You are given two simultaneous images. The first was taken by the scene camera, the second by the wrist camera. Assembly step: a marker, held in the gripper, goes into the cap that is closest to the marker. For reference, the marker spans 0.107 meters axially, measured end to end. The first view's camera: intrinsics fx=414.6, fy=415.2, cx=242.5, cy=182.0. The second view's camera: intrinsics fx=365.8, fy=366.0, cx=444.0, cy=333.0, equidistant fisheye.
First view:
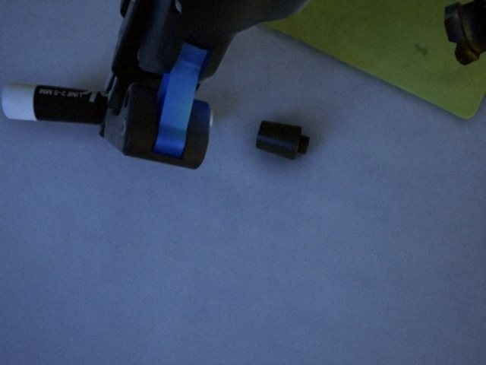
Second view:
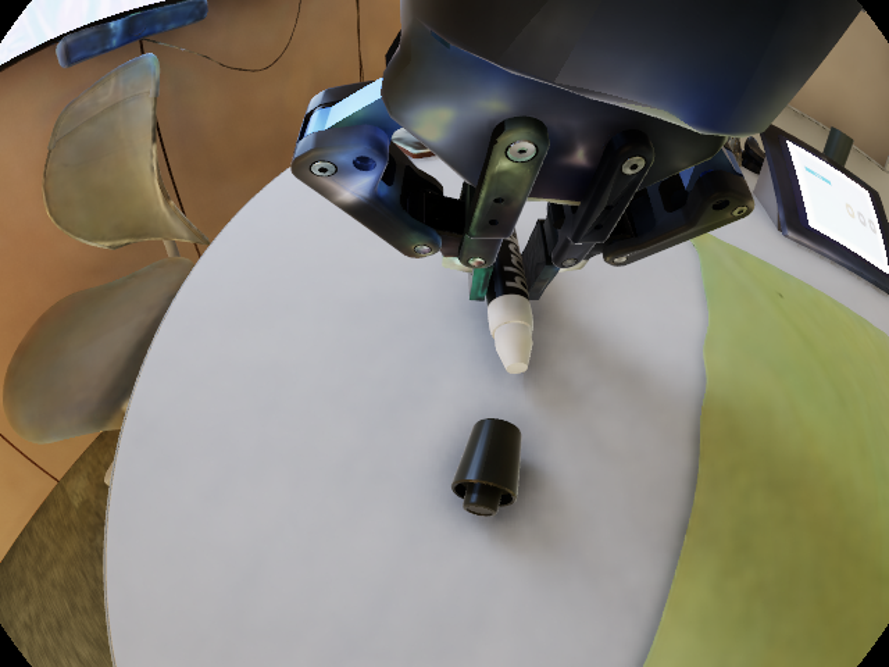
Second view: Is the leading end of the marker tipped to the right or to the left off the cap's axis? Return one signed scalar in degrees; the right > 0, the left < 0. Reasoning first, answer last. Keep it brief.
Leading end at (516, 368)
50 mm back along its center line: (503, 272)
If it were straight, that would be at (529, 288)
The difference has a component of 26.9 px to the left
At about 2.16 px/mm, that's 26.9 / 2.16 = 12.5 mm
Its tail end leans asin(12.5 / 50) = 14° that way, so its leading end points to the right
Answer: 14
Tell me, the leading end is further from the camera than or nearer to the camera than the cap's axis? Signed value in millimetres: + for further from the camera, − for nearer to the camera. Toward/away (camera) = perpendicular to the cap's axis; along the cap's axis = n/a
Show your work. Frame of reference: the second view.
The second view: leading end at (516, 368), cap at (497, 431)
The first view: leading end at (212, 118), cap at (259, 134)
Let g be the gap along the axis, d the offset away from the second view's camera, and s the offset to the right in the second view
s ≈ 2.6 mm
In the second view it looks 24.3 mm out along the axis: 0.86 g - 0.51 d + 0.01 s = 24.3
In the first view it looks 27.8 mm out along the axis: 1.0 g - 0.08 d - 0.04 s = 27.8
Solving: g = 27.9 mm, d = -0.6 mm
Answer: -0.6
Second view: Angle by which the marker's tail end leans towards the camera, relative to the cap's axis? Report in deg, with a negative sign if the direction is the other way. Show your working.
Leading end at (516, 368)
50 mm back along its center line: (503, 272)
If it were straight, that would be at (529, 288)
The difference has a component of 15.0 px nearer to the camera
At about 1.76 px/mm, that's 15.0 / 1.76 = 8.5 mm
Its tail end leans asin(8.5 / 50) = 10° that way, so its leading end points further from the camera
Answer: 10
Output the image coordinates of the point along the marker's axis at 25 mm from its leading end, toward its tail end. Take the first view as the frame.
(167, 114)
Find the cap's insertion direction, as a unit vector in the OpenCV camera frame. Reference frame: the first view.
[0.96, 0.24, -0.10]
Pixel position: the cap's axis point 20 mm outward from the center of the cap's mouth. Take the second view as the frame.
(506, 384)
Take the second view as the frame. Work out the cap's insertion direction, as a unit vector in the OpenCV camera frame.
[-0.26, 0.68, -0.68]
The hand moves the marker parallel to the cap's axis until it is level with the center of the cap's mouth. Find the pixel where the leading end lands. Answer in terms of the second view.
(505, 432)
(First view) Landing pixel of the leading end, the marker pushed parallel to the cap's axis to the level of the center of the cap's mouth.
(260, 129)
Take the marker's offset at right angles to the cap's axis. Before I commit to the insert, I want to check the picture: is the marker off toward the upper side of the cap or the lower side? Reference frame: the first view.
It's off toward the upper side in the picture.
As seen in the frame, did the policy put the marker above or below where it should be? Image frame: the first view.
Above
